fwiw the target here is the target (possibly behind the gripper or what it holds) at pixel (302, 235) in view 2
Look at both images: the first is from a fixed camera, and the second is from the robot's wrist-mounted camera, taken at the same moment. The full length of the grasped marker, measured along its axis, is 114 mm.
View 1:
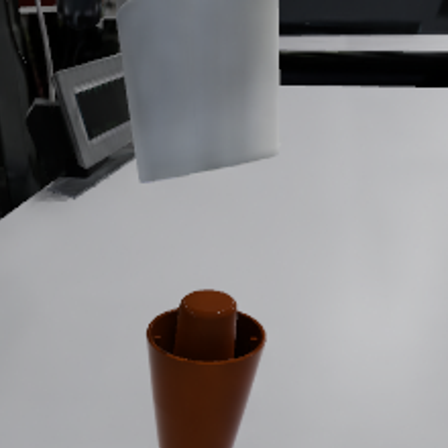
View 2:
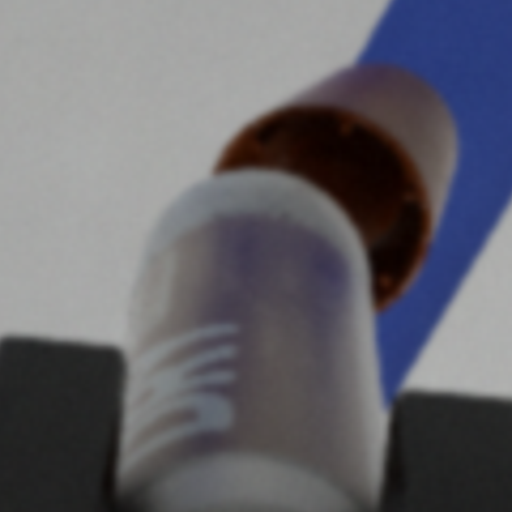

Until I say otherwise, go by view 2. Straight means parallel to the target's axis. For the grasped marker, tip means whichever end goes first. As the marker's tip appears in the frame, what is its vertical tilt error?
Tip tilted down
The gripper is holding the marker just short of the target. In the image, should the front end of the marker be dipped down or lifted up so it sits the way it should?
up
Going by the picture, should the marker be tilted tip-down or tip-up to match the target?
tip-up
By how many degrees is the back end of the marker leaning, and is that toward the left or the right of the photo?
14.1°, toward the right.
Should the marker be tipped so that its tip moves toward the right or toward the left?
Its tip should move toward the right.
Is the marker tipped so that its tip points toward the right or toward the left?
Its tip points toward the left.
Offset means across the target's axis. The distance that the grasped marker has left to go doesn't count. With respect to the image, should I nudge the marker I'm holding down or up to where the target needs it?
down
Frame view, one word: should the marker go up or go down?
down
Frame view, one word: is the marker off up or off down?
up
